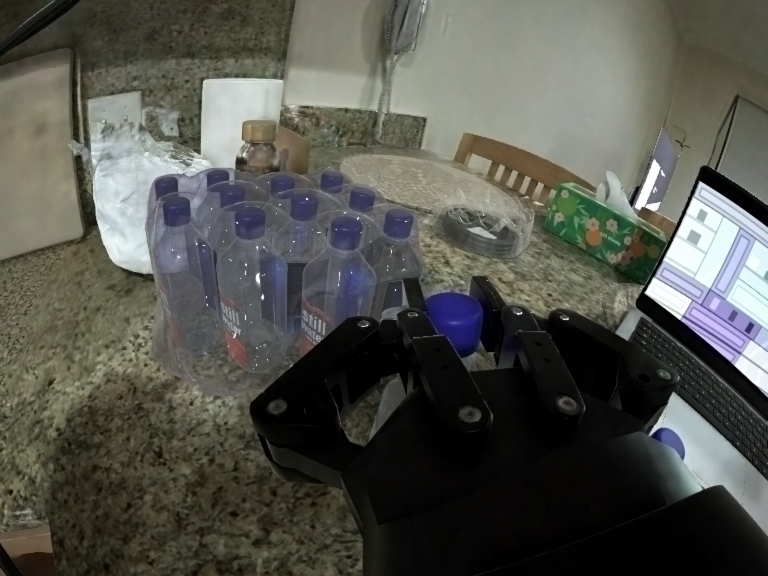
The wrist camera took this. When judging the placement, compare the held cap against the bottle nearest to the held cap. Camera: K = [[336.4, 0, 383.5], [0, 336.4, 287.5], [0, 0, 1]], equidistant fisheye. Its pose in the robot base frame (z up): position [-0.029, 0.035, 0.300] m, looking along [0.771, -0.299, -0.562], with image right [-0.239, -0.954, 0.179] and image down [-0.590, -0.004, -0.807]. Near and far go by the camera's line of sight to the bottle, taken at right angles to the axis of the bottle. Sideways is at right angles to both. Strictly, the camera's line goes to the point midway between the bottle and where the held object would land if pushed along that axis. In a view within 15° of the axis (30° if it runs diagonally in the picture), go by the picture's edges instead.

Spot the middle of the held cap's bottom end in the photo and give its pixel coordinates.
[449, 341]
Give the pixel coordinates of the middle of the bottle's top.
[456, 361]
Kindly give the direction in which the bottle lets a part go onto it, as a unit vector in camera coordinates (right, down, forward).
[-0.18, 0.81, 0.56]
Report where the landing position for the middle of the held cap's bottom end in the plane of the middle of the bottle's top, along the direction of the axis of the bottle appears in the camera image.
[439, 365]
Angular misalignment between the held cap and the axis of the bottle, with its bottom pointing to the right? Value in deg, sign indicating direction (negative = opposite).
15
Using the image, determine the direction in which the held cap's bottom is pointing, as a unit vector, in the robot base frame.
[-0.20, -0.17, -0.96]
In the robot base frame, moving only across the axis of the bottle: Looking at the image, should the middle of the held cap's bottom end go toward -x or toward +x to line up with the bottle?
+x
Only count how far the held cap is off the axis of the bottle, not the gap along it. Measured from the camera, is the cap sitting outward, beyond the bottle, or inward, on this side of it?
Inward
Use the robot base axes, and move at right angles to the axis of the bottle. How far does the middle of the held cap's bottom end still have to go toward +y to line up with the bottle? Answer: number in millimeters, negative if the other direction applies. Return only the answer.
-11.0
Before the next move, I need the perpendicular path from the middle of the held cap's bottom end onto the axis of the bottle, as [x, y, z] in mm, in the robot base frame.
[1.4, -11.0, 0.0]
